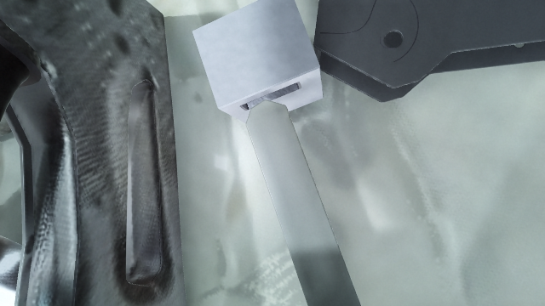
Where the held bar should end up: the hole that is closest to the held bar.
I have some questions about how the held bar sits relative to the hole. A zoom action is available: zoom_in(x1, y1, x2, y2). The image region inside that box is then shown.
zoom_in(130, 40, 340, 250)
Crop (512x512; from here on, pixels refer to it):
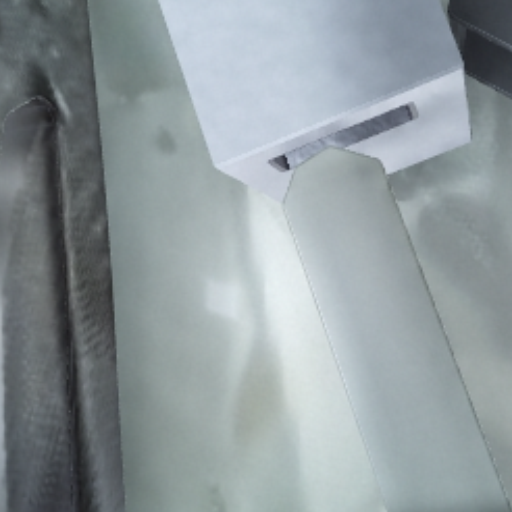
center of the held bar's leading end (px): [318, 152]
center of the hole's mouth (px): [344, 138]
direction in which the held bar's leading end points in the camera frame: [-0.32, -0.93, 0.15]
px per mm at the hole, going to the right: 7.0
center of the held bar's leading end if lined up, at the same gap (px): [348, 149]
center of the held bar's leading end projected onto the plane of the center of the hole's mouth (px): [314, 141]

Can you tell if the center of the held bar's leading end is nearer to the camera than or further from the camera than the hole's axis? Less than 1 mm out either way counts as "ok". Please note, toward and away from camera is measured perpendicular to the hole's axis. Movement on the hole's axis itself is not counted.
nearer

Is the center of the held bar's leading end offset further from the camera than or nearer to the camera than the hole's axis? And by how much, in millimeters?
3.9 mm nearer

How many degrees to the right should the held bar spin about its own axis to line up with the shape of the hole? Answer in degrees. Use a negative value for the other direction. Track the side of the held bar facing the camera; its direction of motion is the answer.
-1
